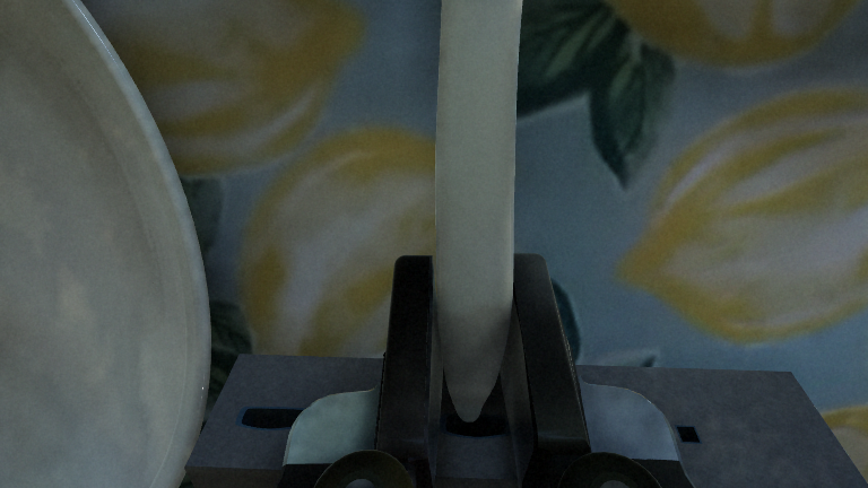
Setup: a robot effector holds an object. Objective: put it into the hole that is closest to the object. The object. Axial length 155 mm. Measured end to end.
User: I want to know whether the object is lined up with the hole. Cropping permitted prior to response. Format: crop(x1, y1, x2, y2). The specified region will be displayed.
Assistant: crop(370, 250, 590, 470)
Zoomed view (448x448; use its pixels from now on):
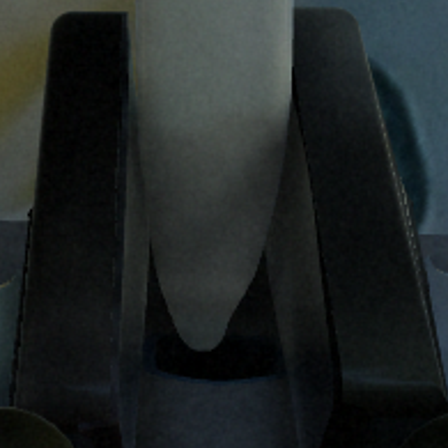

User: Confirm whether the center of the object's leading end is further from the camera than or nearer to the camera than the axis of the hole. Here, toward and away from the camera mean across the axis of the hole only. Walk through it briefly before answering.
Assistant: Leading end at (200, 338), hole at (216, 359)
Gap along the axis ≈ 0.8 mm
Pushed straight in, it lands at (200, 343)
Its miss has a component of 14.2 px further from the camera
Scale that way ≈ 9.22 px/mm
Offset = 14.2 / 9.22 = 1.5 mm
So: Further

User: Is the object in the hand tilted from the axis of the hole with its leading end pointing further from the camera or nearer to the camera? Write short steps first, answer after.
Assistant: Leading end at (200, 338)
30 mm back along its center line: (212, 96)
If it were straight, that would be at (213, 103)
The difference has a component of 7.3 px further from the camera
At about 8.61 px/mm, that's 7.3 / 8.61 = 0.8 mm
Its rear end leans asin(0.8 / 30) = 2° that way, so its leading end points nearer to the camera
So: Nearer

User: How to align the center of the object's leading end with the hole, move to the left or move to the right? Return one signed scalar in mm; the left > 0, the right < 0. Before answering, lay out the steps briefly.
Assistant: Leading end at (200, 338), hole at (216, 359)
Gap along the axis ≈ 0.8 mm
Pushed straight in, it lands at (200, 343)
Its miss has a component of 17.1 px to the left
Scale that way ≈ 10.6 px/mm
Offset = 17.1 / 10.6 = 1.6 mm
So: -1.6

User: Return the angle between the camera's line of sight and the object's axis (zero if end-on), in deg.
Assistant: 37°

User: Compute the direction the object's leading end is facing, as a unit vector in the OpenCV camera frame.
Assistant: [0.01, 0.83, 0.56]

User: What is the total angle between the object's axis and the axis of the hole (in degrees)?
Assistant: 2°
